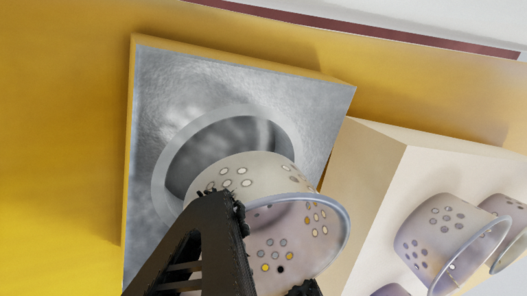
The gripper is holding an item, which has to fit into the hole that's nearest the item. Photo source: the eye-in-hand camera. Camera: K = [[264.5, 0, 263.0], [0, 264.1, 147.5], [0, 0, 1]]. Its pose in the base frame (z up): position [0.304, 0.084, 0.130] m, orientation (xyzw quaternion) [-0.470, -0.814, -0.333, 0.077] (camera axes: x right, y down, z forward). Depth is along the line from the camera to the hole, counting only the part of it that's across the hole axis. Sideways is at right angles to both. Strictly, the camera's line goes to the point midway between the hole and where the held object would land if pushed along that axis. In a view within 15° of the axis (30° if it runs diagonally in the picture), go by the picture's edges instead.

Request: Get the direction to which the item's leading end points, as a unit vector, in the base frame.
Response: [-0.17, 0.06, -0.98]

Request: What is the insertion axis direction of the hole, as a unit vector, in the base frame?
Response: [0.00, 0.00, -1.00]

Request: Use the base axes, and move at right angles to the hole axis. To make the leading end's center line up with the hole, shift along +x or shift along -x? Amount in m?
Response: 0.0052 m -x

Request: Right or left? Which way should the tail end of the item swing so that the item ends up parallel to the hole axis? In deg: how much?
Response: 10° right

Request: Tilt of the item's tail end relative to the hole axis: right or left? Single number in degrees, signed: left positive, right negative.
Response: 10

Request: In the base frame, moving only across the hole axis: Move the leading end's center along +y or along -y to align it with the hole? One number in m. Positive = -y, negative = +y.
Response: 0.0070

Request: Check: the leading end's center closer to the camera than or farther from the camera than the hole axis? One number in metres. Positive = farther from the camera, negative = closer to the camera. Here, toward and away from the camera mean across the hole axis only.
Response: 0.0087

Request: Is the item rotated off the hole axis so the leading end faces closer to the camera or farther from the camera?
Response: Closer

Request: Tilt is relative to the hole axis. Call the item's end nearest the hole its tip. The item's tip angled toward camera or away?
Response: toward

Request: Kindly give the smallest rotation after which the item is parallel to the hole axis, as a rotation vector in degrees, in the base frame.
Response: [-3, -10, 0]
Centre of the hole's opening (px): [236, 178]
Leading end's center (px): [245, 196]
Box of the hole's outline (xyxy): [164, 115, 294, 230]
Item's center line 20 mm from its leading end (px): [256, 229]
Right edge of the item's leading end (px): [298, 170]
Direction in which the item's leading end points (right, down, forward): [-0.30, -0.58, 0.76]
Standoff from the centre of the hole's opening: 0.0052 m
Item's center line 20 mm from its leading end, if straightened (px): [262, 224]
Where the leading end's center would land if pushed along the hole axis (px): [241, 190]
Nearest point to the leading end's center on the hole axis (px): [240, 185]
